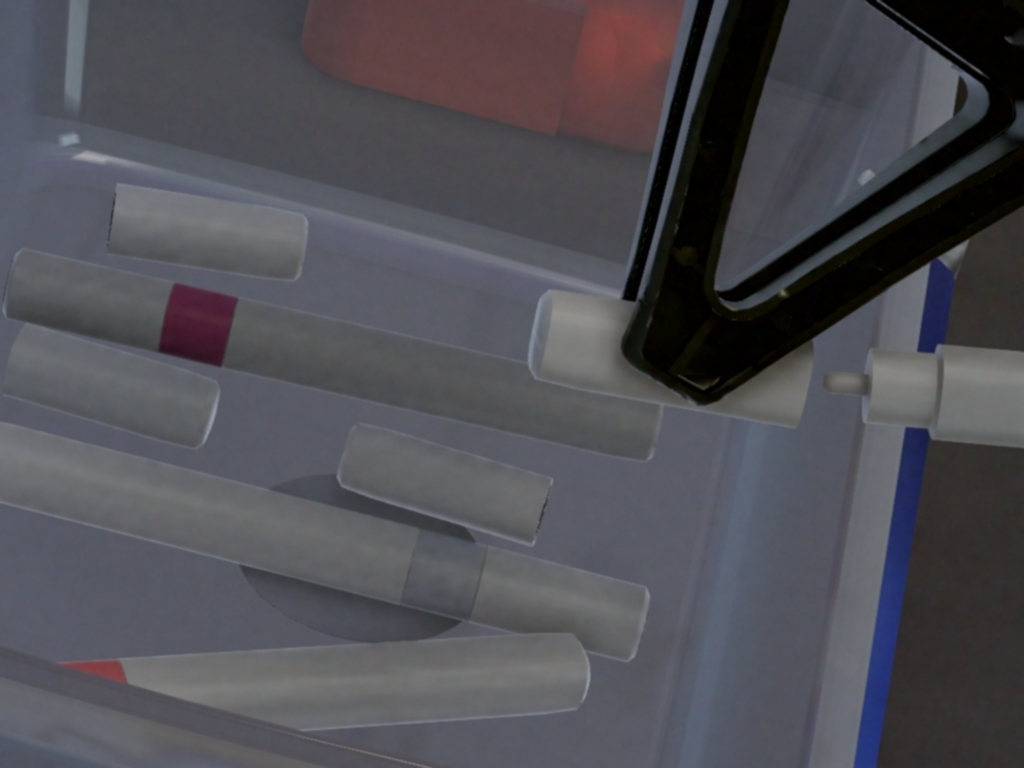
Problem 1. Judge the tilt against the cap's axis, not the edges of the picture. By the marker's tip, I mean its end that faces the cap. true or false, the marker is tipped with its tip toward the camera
false
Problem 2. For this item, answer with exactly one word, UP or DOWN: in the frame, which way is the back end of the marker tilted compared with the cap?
UP
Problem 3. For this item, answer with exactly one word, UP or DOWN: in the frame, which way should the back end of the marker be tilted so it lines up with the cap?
DOWN
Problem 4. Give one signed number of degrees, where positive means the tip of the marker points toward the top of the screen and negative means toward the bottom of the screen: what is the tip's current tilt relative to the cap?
-5.1
